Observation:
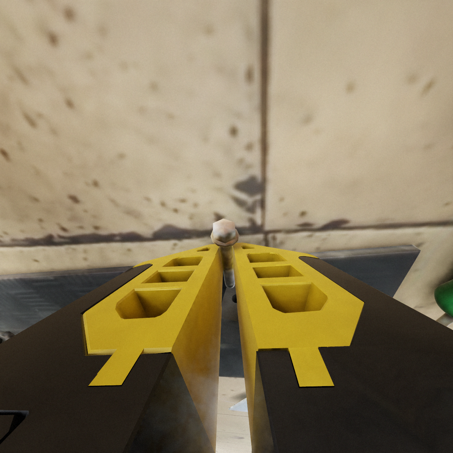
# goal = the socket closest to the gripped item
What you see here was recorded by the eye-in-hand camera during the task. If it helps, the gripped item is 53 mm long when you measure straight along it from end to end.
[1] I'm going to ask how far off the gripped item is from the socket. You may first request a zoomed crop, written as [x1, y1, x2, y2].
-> [180, 240, 280, 340]
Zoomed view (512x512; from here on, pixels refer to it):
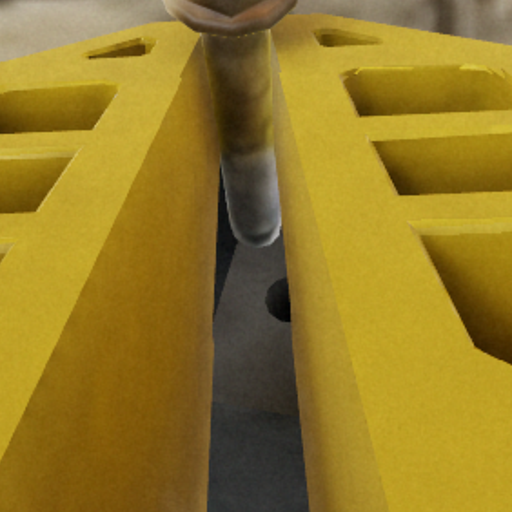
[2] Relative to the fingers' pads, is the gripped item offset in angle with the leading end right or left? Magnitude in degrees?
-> 0°
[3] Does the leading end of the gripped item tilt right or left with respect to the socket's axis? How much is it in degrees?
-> left, 3°
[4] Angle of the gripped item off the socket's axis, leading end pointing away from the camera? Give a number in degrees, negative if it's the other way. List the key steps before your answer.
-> Leading end at (255, 224)
30 mm back along its center line: (241, 93)
If it were straight, that would be at (210, 34)
The difference has a component of 54.6 px closer to the camera
At about 6.51 px/mm, that's 54.6 / 6.51 = 8.4 mm
Its tail end leans asin(8.4 / 30) = 16° that way, so its leading end points farther from the camera
Answer: 16
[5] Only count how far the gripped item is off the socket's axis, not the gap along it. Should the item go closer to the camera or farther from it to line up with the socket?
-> Closer
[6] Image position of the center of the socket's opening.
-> (291, 298)
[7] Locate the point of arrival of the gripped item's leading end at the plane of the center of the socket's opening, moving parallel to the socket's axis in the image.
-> (269, 283)
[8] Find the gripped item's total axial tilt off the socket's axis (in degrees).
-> 17°
